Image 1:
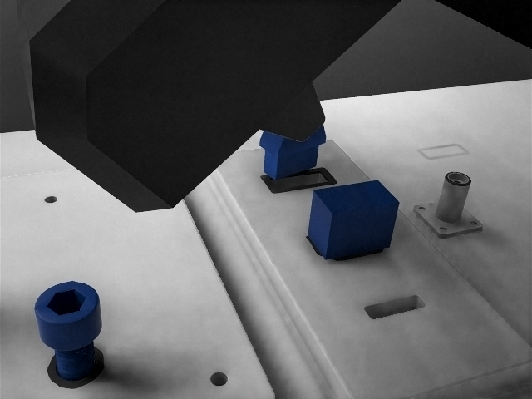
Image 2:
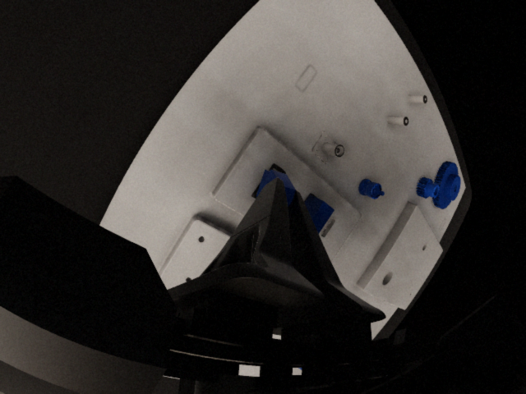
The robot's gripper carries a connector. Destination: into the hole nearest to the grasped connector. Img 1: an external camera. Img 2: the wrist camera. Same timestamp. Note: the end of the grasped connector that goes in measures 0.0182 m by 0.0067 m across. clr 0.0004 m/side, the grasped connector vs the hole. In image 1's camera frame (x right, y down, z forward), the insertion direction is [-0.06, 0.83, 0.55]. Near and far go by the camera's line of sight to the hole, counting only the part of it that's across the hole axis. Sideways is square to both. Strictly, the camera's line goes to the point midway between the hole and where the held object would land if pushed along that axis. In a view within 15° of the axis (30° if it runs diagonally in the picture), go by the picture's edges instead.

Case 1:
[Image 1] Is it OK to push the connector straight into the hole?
No. Twist the connector 17 degrees clockwise, as seen from its back end. Move the connector 3.6 mm right and 2.1 mm to the near side. Then guide it straight in.
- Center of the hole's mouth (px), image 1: (299, 179)
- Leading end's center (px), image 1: (290, 168)
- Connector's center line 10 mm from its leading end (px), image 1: (293, 142)
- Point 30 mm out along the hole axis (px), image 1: (308, 98)
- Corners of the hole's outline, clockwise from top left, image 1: (269, 177), (320, 170), (329, 181), (277, 189)
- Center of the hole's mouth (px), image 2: (269, 183)
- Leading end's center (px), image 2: (265, 185)
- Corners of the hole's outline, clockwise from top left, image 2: (273, 167), (282, 174), (264, 199), (255, 193)
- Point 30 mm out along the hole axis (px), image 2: (294, 198)
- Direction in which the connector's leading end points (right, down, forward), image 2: [-0.40, -0.27, 0.87]
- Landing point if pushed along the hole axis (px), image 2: (263, 184)
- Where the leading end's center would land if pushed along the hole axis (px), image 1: (289, 175)
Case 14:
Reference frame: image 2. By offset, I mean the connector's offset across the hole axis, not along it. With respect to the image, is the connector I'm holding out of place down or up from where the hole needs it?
down
